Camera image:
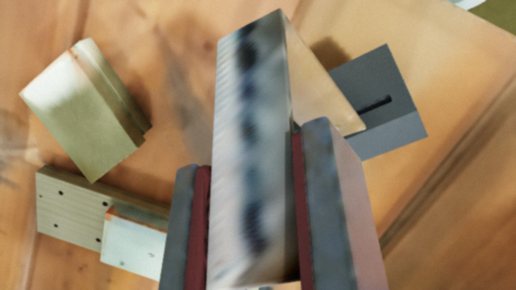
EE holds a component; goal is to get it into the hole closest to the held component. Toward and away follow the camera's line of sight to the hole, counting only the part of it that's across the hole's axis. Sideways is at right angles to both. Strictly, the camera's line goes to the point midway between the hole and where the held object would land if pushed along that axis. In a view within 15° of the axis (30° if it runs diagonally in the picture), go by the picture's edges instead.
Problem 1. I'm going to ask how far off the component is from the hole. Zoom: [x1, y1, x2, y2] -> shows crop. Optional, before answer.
[210, 40, 420, 250]
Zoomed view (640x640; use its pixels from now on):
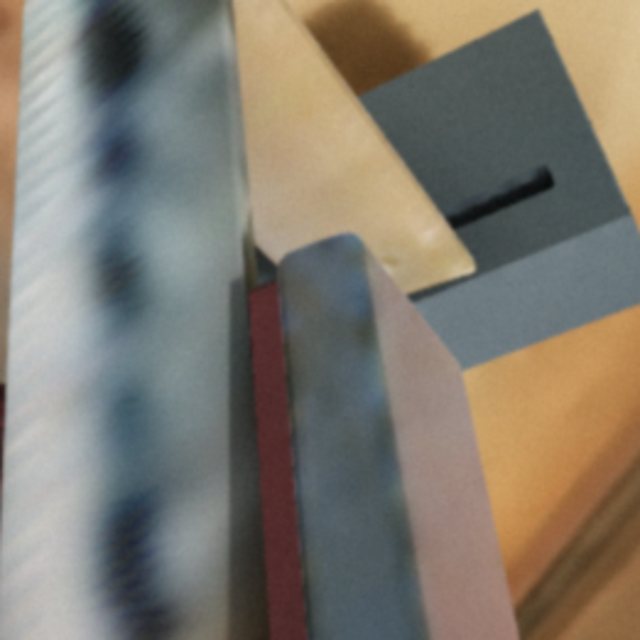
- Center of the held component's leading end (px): [400, 290]
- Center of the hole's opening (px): [473, 208]
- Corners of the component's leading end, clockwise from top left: [327, 306], [474, 257], [477, 273], [329, 321]
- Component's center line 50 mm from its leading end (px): [196, 38]
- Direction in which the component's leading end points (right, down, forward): [0.53, 0.44, 0.73]
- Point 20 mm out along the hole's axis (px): [420, 118]
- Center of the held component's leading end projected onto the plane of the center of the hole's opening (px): [416, 311]
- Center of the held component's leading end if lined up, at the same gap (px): [459, 183]
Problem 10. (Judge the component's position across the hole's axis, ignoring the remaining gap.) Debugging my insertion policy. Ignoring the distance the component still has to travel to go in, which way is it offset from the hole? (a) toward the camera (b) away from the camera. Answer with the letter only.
a
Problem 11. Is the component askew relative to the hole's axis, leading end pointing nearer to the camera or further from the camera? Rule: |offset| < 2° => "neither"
neither
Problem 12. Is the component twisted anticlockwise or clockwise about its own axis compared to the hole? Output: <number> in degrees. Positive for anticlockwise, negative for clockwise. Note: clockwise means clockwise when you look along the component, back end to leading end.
-6
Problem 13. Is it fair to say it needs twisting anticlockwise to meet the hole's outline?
Yes
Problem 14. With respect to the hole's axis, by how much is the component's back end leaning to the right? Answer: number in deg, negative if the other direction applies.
-1
